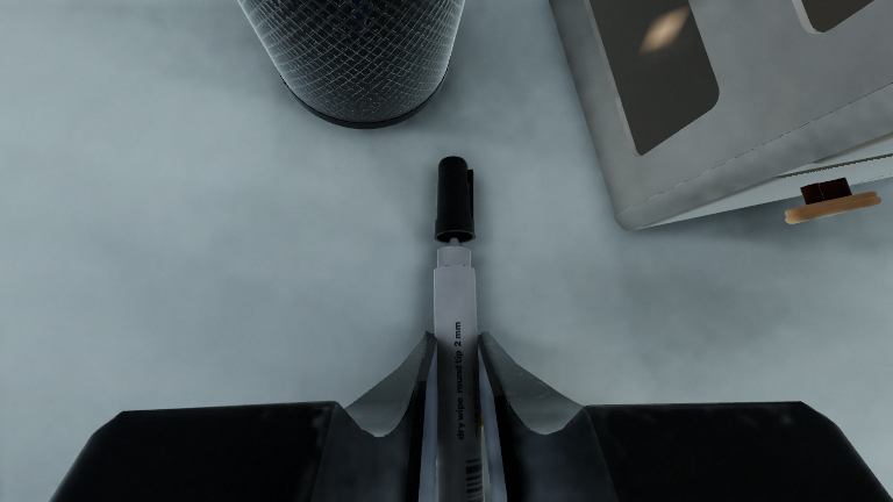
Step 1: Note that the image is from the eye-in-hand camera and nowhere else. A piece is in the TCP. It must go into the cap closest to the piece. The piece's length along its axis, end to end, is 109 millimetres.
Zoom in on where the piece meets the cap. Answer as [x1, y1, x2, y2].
[390, 190, 560, 360]
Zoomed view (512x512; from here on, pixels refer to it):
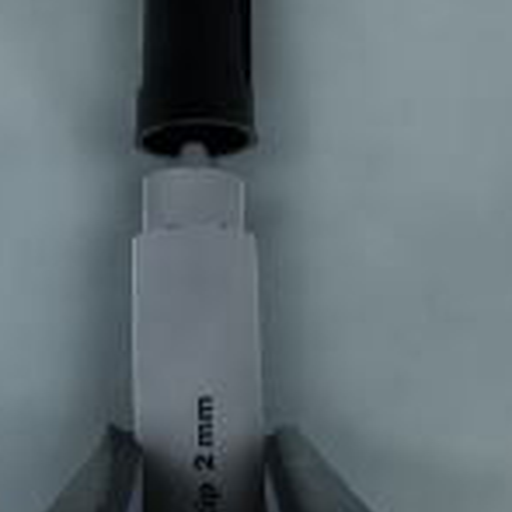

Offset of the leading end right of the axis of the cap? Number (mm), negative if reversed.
-0.4

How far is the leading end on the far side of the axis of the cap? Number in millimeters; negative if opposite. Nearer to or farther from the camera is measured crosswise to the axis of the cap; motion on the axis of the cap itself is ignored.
-1.6
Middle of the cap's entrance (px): (196, 141)
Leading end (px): (193, 142)
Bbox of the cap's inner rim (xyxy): [143, 123, 249, 157]
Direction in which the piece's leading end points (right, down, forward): [-0.02, -0.96, 0.29]
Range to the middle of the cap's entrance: 15.2 cm
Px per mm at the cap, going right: 7.6
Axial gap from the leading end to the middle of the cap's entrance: 0.7 mm
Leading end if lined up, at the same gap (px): (196, 146)
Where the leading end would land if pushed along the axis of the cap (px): (193, 137)
